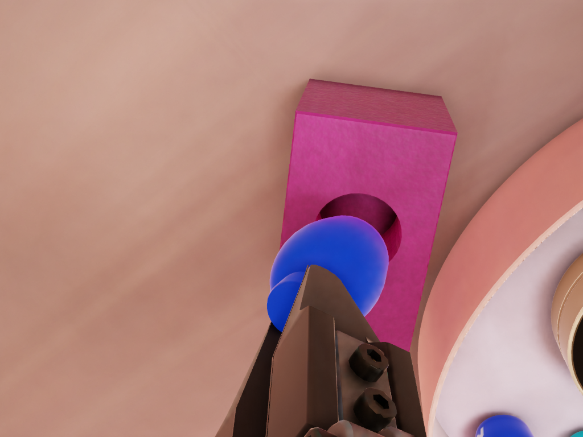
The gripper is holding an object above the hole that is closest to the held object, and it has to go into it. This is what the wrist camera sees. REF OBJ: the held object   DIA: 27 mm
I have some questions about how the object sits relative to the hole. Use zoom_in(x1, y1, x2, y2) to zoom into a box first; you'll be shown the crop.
zoom_in(230, 120, 460, 350)
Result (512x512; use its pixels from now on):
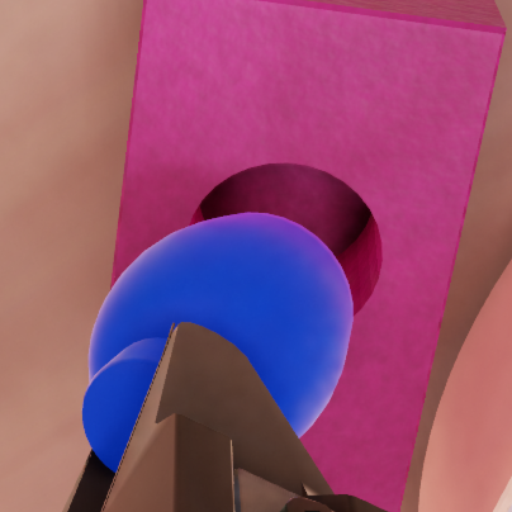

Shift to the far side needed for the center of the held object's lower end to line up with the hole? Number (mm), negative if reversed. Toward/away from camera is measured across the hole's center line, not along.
5.9

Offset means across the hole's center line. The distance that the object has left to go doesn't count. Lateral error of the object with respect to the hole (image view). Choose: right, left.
Left

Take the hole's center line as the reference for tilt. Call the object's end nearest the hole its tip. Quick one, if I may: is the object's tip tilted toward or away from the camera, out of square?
Away

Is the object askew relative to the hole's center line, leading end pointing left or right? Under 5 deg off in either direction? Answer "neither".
Right

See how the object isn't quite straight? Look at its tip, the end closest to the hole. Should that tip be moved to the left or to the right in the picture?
Left
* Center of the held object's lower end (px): [262, 301]
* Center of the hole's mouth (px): [282, 254]
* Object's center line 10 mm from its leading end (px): [237, 327]
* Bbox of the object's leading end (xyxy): [173, 209, 355, 391]
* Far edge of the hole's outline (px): [277, 342]
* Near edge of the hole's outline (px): [288, 162]
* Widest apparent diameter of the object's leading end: 191 px
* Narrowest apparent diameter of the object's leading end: 172 px
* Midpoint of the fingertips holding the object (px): [163, 391]
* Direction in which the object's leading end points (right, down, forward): [0.37, -0.24, 0.90]
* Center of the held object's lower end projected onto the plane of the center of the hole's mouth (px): [268, 215]
